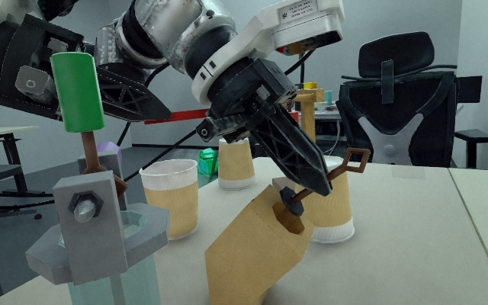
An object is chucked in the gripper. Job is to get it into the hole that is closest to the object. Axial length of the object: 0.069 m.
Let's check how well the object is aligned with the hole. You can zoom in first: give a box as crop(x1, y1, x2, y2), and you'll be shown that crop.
crop(200, 80, 400, 280)
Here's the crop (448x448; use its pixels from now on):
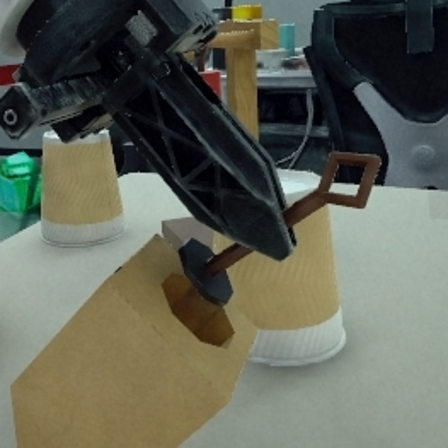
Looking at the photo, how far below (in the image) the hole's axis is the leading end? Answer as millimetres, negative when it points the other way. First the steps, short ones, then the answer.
Leading end at (202, 273), hole at (198, 309)
Gap along the axis ≈ 7.6 mm
Pushed straight in, it lands at (189, 287)
Its miss has a component of 21.9 px up in the image
Scale that way ≈ 3.0 px/mm
Offset = 21.9 / 3.0 = 7.3 mm
Answer: -7.3
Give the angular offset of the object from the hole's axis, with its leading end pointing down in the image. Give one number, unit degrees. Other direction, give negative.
-11
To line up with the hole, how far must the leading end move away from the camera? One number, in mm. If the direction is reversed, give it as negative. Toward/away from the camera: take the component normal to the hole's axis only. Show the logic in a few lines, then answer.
Leading end at (202, 273), hole at (198, 309)
Gap along the axis ≈ 7.6 mm
Pushed straight in, it lands at (189, 287)
Its miss has a component of 8.1 px away from the camera
Scale that way ≈ 1.34 px/mm
Offset = 8.1 / 1.34 = 6.0 mm
Answer: -6.0
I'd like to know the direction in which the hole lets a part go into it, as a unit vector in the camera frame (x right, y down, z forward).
[-0.57, 0.71, 0.41]
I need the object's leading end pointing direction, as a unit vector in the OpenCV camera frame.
[-0.69, 0.57, 0.45]
